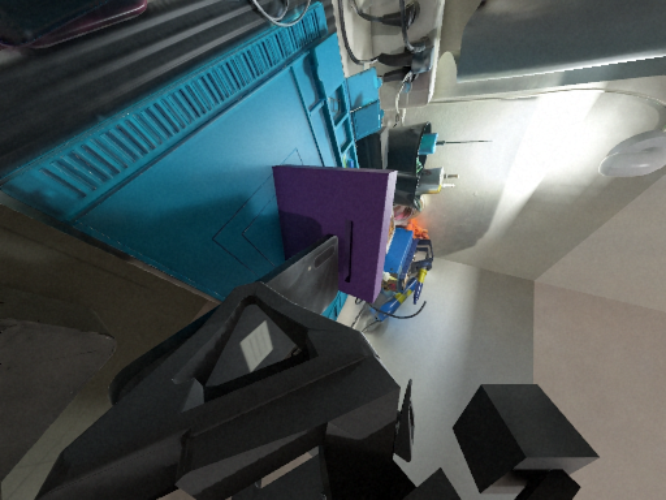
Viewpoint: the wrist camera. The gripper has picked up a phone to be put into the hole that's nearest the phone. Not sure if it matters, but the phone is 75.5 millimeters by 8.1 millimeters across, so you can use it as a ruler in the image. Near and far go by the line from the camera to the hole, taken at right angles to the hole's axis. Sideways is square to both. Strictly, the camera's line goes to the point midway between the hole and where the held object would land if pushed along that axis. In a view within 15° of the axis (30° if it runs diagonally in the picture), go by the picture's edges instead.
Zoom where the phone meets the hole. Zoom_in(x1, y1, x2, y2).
zoom_in(180, 170, 450, 440)
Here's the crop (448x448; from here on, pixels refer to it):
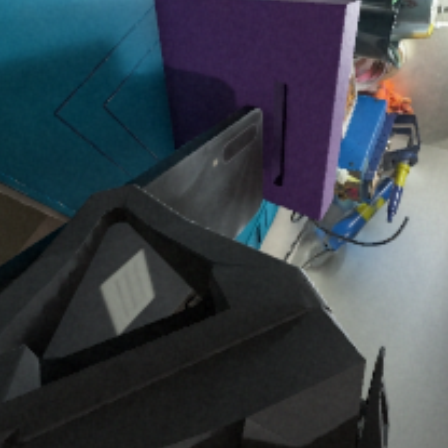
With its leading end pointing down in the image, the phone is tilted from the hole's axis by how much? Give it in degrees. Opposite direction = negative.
0
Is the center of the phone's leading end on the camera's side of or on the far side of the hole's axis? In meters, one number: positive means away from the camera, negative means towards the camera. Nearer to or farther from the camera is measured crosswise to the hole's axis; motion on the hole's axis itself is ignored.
+0.0081
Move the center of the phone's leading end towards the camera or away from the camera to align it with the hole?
towards
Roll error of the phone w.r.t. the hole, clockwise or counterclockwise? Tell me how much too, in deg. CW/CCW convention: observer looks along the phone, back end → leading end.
counterclockwise, 1 degree
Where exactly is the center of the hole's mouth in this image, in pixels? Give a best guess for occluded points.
(279, 138)
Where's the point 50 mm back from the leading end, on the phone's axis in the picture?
(209, 203)
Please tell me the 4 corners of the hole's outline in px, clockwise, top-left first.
(274, 80), (287, 83), (282, 187), (271, 183)
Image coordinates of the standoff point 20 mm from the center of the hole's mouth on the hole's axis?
(263, 152)
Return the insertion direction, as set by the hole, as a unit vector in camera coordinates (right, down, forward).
[0.52, -0.41, 0.75]
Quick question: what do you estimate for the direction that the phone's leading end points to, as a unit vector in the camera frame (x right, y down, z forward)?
[0.51, -0.41, 0.75]
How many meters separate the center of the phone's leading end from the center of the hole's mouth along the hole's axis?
0.0174 m
